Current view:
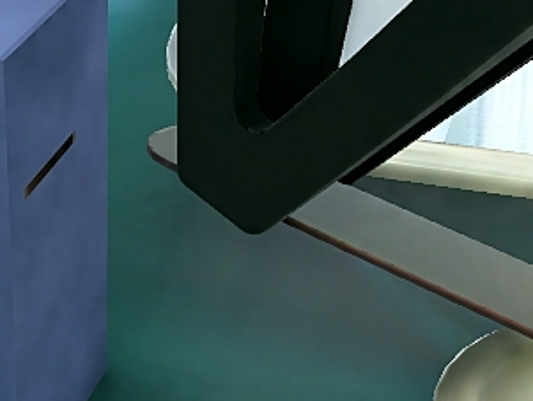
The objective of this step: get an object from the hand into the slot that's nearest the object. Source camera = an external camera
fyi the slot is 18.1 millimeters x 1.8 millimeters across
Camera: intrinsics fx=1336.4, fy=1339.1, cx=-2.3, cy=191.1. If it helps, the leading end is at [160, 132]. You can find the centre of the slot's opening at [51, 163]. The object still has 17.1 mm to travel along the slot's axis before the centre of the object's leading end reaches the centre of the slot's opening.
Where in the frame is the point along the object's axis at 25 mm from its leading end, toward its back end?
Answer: [308, 199]
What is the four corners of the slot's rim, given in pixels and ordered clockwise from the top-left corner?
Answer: [73, 132], [73, 142], [27, 196], [27, 186]
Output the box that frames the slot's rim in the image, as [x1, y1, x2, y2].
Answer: [27, 132, 73, 196]
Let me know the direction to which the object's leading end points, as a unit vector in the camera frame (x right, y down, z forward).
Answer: [-0.75, -0.39, 0.54]
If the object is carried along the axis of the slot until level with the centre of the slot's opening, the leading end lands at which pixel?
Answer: [54, 113]
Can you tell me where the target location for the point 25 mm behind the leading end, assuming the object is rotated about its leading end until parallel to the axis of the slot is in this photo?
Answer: [329, 162]
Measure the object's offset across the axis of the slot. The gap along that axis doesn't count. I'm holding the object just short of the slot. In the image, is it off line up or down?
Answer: up
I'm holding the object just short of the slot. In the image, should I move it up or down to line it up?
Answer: down
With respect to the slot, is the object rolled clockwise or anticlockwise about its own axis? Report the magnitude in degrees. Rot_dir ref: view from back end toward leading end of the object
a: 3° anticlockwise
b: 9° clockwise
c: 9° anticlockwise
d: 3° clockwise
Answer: b
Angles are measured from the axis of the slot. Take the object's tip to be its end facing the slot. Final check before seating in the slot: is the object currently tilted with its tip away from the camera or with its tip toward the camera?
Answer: It is tilted with its tip 12° away from the camera.
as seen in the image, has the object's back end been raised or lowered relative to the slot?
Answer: it's been lowered.
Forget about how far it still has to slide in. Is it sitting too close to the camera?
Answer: Yes
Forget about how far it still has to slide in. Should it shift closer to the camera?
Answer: No
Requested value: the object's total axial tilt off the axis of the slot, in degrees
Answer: 17
